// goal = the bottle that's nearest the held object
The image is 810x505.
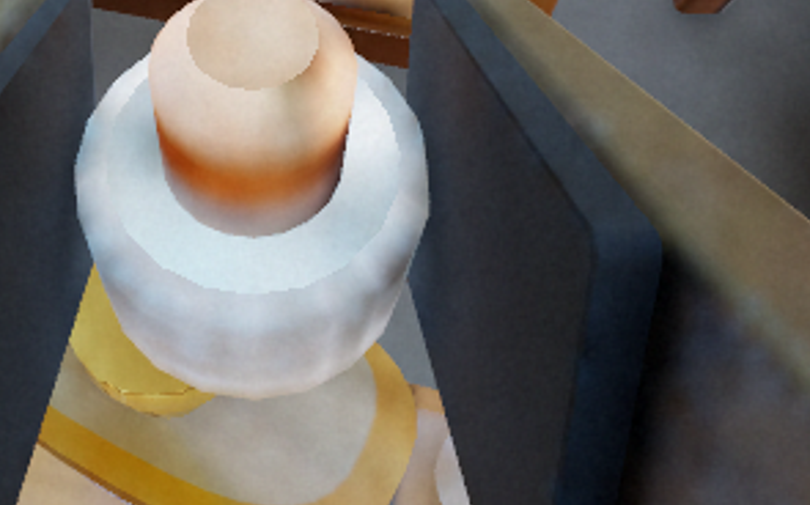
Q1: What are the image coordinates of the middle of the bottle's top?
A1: (155, 298)

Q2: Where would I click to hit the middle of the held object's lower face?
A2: (253, 246)

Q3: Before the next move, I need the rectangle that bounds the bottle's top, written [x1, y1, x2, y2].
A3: [63, 211, 249, 394]

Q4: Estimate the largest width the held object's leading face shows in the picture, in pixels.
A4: 303

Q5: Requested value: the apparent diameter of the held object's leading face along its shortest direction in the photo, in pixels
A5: 278

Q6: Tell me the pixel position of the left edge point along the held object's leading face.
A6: (102, 277)

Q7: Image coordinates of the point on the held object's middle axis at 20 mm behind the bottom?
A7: (252, 149)

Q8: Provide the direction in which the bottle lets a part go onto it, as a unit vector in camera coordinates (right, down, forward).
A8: [0.01, 0.46, 0.89]

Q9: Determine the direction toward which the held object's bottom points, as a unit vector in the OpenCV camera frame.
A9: [0.01, 0.54, 0.84]

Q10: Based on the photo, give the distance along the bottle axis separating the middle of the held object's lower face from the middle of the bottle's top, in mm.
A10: 31.7

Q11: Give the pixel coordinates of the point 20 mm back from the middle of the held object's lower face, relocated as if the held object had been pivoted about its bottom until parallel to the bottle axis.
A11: (251, 169)

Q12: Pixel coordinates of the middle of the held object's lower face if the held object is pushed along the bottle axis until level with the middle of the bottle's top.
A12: (255, 323)

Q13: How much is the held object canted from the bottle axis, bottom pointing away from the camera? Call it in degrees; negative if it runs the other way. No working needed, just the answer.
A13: -5

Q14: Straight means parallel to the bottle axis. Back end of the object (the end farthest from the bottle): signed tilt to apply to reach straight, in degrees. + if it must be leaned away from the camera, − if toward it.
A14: -5°

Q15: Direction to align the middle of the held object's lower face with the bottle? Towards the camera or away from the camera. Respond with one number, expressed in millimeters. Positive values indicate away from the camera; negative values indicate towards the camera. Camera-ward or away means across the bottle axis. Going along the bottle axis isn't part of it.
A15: 6.1

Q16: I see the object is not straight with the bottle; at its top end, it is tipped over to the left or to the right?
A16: It is tipped to the right.

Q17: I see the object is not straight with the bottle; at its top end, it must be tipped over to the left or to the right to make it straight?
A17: It must be tipped to the left.
